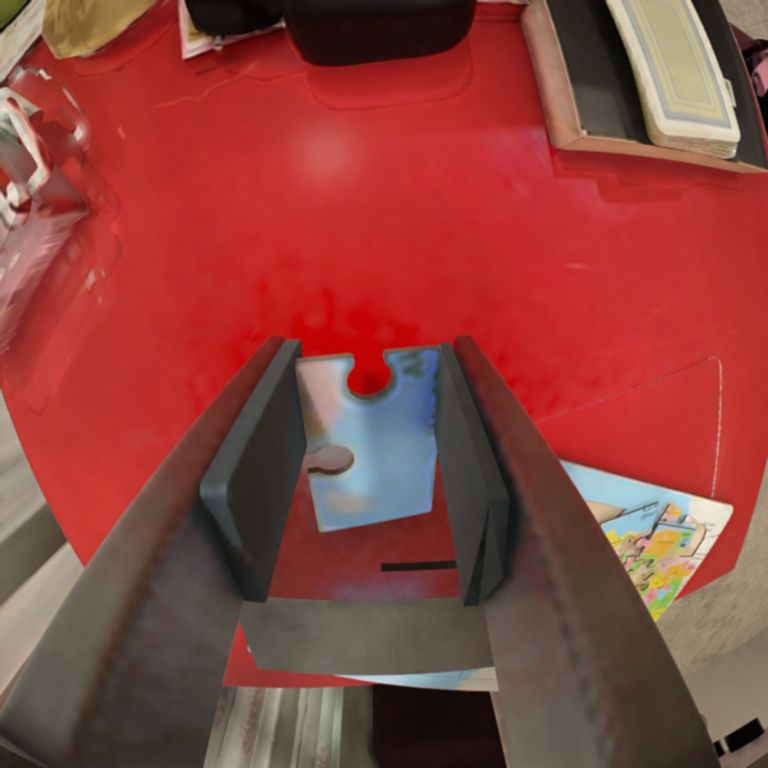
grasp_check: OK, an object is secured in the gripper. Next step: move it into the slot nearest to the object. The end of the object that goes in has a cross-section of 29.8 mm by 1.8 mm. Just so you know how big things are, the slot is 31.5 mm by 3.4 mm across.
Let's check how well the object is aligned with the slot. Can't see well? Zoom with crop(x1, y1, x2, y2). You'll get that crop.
crop(240, 260, 610, 630)
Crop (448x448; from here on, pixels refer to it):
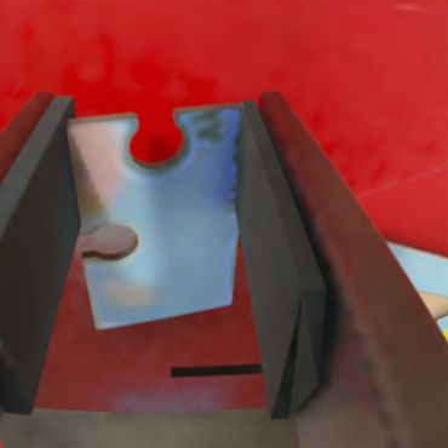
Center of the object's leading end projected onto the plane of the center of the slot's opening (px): (163, 361)
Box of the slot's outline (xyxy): [170, 359, 309, 377]
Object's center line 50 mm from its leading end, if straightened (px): (157, 84)

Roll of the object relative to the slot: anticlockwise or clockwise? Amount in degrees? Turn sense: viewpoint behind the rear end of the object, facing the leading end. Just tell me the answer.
Anticlockwise, 11°

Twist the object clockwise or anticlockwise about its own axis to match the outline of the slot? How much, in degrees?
Clockwise, 11°

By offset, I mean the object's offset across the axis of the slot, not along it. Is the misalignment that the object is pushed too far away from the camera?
Yes

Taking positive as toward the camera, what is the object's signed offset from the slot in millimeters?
-2.3 mm
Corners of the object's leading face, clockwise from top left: (95, 323), (226, 302), (228, 308), (96, 330)

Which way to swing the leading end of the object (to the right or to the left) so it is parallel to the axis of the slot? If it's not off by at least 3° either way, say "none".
none
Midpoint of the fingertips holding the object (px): (157, 155)
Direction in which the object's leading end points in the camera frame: [-0.01, 0.83, 0.55]
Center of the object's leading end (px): (162, 317)

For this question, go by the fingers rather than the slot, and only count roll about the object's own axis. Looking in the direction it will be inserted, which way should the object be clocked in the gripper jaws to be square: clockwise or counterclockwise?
Clockwise

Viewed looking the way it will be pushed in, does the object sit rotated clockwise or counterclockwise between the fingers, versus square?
counterclockwise
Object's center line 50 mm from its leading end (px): (161, 113)
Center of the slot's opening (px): (240, 369)
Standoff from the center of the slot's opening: 1.32 cm

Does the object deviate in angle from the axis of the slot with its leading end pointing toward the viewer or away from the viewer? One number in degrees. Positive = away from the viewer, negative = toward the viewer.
17

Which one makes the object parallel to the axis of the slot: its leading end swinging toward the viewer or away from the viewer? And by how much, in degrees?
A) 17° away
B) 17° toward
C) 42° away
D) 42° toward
B
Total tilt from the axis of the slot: 17°
